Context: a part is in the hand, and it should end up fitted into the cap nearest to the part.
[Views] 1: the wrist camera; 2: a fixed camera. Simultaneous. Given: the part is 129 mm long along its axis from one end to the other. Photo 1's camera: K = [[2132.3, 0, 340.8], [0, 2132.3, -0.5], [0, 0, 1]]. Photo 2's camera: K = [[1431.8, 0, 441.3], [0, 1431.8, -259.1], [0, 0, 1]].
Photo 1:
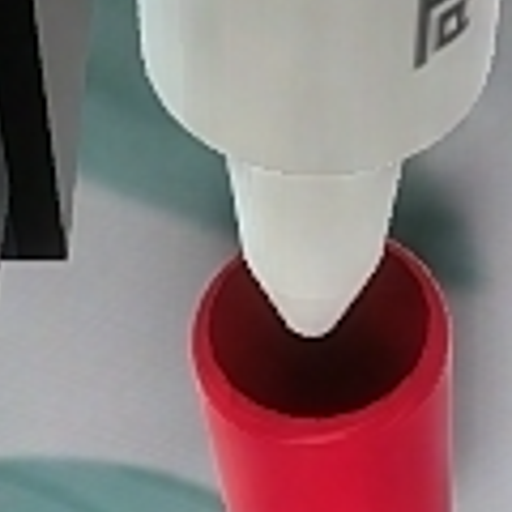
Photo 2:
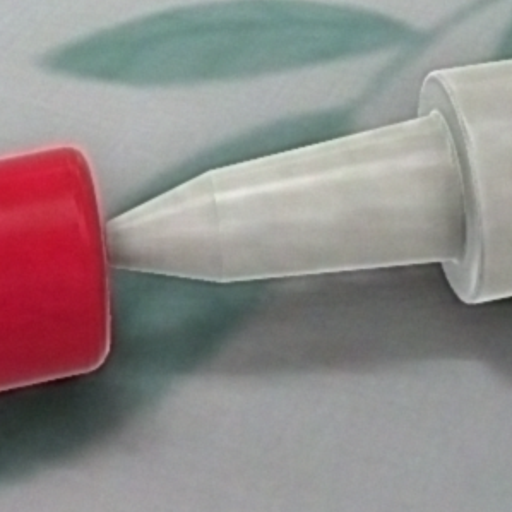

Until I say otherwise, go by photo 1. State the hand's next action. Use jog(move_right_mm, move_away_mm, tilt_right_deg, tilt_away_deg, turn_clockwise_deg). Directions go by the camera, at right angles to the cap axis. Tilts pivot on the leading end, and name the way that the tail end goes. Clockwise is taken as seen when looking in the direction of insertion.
jog(0.4, 0.1, -4, 2, 0)
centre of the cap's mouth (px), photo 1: [318, 321]
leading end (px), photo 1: [311, 316]
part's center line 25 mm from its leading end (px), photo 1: [317, 50]
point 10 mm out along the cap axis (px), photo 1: [307, 221]
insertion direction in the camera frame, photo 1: [0.06, 0.67, 0.74]
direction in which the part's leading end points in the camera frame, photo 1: [-0.02, 0.65, 0.76]
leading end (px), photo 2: [105, 245]
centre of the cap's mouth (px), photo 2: [95, 252]
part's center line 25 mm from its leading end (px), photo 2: [433, 188]
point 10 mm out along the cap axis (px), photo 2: [231, 224]
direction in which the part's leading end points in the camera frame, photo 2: [-0.96, 0.09, -0.26]
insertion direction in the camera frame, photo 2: [-0.93, 0.09, -0.34]
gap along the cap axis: 1 mm
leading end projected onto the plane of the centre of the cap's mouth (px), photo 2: [94, 247]
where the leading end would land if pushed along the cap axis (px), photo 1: [312, 323]
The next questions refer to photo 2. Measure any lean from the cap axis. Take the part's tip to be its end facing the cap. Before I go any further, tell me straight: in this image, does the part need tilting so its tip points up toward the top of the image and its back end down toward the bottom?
No
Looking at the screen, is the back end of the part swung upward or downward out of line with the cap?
downward
